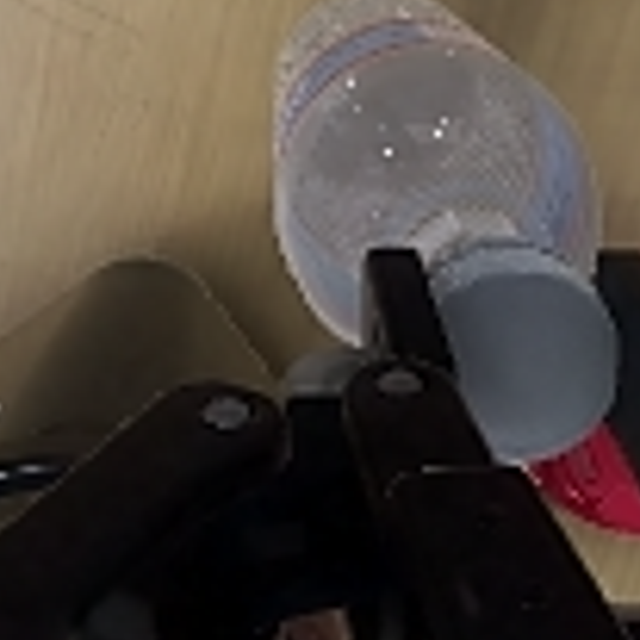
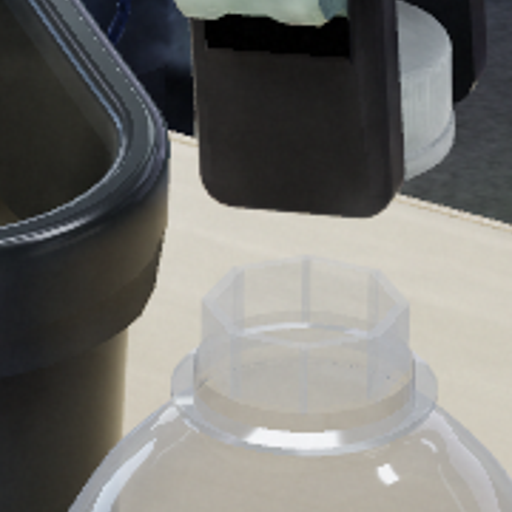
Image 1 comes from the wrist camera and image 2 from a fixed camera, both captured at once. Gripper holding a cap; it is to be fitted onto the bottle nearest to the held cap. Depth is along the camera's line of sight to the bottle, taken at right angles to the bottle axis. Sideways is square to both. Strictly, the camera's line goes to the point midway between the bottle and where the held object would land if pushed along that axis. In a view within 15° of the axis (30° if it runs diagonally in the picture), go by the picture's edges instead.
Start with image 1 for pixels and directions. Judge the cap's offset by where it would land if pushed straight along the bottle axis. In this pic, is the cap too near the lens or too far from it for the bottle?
Too near

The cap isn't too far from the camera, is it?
No, it isn't.
